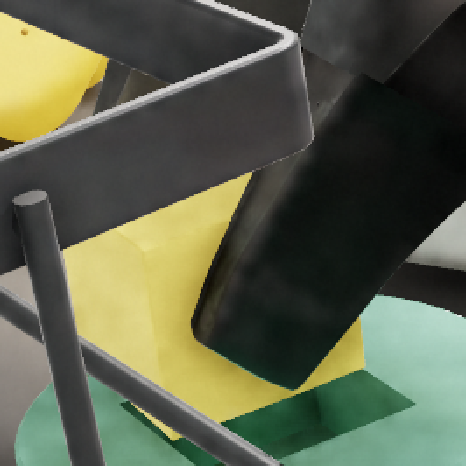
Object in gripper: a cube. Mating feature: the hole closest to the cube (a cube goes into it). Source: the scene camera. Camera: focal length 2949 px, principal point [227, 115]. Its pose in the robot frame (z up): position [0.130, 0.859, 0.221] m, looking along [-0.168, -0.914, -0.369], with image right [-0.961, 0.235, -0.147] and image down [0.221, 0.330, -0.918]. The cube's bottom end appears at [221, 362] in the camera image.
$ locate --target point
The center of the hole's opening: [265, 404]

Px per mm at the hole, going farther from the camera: 2.9
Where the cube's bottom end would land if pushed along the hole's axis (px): [228, 404]
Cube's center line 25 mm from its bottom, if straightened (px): [198, 221]
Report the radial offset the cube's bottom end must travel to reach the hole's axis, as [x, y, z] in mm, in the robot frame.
[-5.4, 3.1, 0.0]
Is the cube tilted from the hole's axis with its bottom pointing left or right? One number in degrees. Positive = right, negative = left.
0
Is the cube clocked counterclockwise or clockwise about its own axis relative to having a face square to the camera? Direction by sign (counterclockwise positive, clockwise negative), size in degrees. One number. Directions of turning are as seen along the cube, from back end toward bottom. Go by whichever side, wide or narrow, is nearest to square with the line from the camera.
23
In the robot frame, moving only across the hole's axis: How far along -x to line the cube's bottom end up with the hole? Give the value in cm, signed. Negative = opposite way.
0.54
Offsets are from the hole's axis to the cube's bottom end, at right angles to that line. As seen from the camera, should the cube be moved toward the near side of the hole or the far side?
near
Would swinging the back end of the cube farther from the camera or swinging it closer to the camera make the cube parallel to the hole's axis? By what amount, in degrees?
Farther, 3 degrees
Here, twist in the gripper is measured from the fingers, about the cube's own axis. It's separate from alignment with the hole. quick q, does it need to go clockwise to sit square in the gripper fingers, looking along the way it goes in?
no
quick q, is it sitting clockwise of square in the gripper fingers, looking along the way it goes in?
yes
